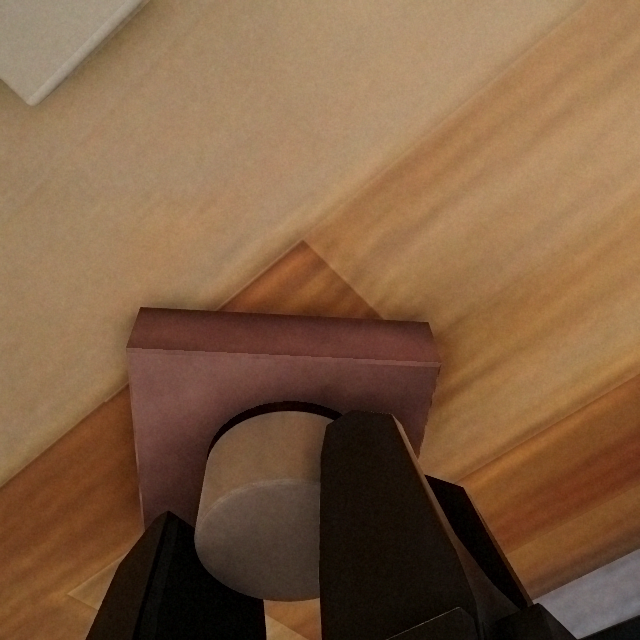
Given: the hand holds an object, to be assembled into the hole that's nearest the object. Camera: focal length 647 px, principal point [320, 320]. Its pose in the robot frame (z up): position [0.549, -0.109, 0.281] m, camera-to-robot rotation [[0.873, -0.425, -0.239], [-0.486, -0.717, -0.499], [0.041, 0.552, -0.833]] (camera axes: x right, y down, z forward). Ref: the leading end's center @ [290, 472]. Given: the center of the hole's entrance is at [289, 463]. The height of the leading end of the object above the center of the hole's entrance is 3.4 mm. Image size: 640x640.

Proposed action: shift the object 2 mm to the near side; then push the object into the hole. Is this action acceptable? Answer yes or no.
No. That move goes the wrong way. Shift the object 2 mm to the far side. Then push it straight in.
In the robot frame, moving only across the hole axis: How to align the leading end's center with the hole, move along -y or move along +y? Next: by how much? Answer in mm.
-y, 1 mm
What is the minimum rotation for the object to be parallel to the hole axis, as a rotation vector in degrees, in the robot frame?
[1, 1, 0]
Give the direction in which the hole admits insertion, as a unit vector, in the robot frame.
[0.00, 0.00, -1.00]
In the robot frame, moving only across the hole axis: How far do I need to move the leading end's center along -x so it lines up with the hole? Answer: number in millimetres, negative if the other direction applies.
1
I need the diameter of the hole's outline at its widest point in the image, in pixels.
164 px
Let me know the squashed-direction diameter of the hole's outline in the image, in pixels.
116 px
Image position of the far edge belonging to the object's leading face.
[290, 527]
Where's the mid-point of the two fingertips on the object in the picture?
[288, 499]
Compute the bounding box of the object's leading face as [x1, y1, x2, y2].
[206, 409, 373, 527]
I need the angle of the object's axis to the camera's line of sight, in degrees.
46°
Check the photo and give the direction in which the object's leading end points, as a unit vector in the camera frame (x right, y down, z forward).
[-0.02, -0.54, 0.84]
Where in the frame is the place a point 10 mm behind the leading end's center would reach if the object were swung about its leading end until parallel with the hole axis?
[290, 522]
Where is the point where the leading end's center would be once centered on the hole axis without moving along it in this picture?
[289, 479]
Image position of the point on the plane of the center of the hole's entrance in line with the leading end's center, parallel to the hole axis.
[290, 457]
